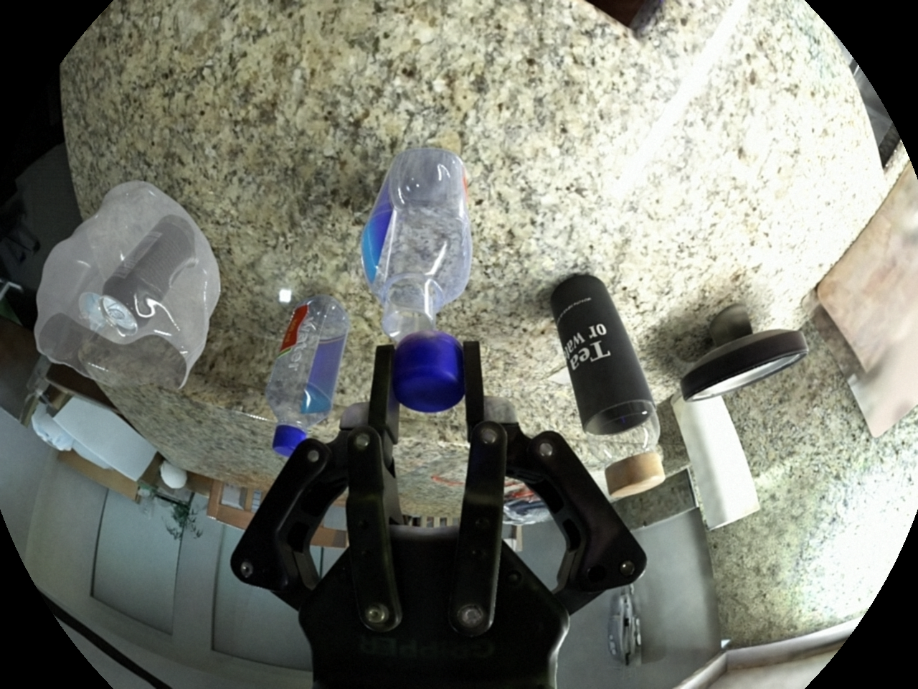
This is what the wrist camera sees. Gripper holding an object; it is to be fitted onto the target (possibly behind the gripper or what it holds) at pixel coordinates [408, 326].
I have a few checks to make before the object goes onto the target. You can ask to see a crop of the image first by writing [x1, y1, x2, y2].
[330, 230, 520, 420]
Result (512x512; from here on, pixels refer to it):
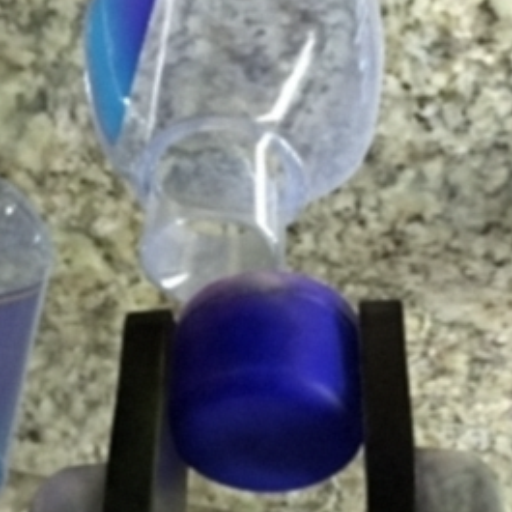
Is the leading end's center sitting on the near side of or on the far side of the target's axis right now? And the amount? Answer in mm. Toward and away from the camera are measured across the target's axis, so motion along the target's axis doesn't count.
2 mm to the far side
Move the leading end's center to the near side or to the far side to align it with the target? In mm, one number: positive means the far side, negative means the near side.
-2
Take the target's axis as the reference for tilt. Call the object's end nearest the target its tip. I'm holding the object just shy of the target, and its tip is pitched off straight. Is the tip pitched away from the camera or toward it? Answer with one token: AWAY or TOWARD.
AWAY
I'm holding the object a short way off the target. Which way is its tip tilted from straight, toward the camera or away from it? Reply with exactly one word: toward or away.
away
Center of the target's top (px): (211, 261)
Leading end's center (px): (269, 339)
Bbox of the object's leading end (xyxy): [175, 269, 363, 399]
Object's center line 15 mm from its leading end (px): (265, 410)
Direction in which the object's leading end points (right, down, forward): [-0.03, -0.70, 0.71]
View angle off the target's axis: 48°
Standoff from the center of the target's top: 15 mm
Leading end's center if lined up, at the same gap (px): (205, 328)
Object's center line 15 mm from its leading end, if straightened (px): (266, 416)
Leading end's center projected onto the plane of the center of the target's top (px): (271, 272)
